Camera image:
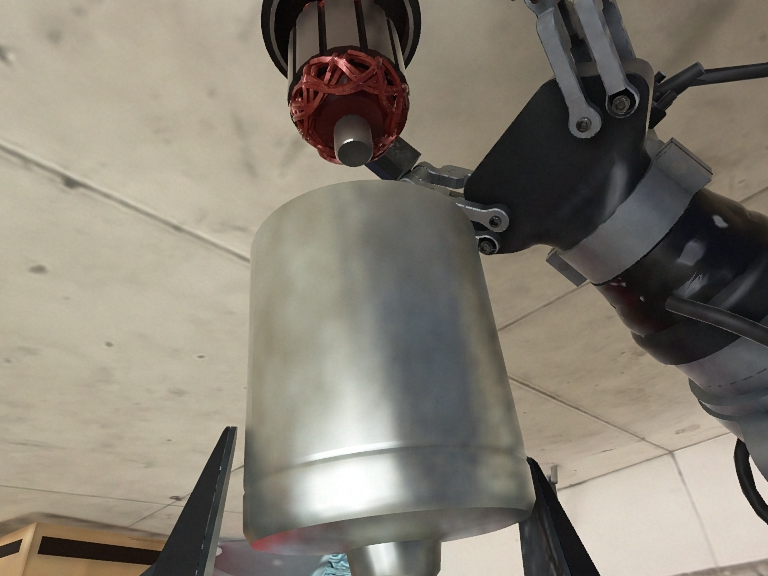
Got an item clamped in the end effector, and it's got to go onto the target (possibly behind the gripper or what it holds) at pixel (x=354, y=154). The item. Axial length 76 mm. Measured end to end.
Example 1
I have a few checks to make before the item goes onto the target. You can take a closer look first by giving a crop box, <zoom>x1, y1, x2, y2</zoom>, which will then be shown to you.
<zoom>180, 80, 510, 410</zoom>
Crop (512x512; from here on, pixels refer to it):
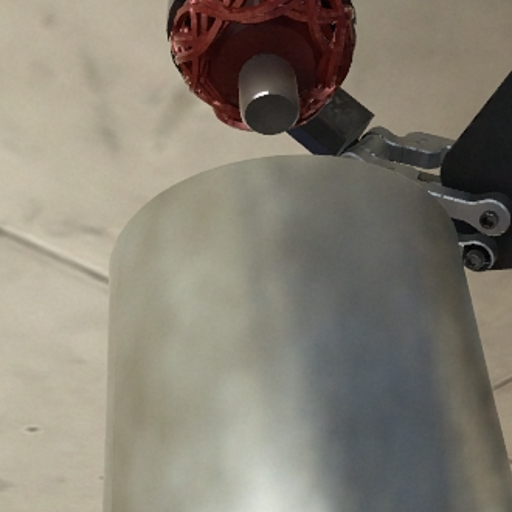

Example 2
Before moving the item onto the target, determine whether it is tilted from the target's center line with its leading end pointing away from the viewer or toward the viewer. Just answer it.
Toward

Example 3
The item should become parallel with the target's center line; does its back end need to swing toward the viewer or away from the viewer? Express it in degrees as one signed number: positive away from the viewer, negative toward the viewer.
-5

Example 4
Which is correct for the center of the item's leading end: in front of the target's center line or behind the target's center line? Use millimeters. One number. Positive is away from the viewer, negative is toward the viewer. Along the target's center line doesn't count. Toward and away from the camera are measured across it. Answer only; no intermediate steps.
5.1

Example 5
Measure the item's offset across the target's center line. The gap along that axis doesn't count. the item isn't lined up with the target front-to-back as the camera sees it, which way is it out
back, away from the camera

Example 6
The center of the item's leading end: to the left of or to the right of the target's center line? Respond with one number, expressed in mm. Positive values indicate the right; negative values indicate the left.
0.0
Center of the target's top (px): (270, 114)
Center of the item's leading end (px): (286, 273)
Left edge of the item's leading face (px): (113, 290)
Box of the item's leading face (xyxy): [108, 153, 457, 357]
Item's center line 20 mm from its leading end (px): (296, 376)
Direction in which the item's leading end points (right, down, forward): [-0.10, -0.85, 0.52]
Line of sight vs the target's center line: 39°
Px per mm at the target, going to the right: 5.2
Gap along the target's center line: 35.7 mm
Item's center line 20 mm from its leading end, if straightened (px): (295, 371)
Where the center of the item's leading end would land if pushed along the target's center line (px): (272, 135)
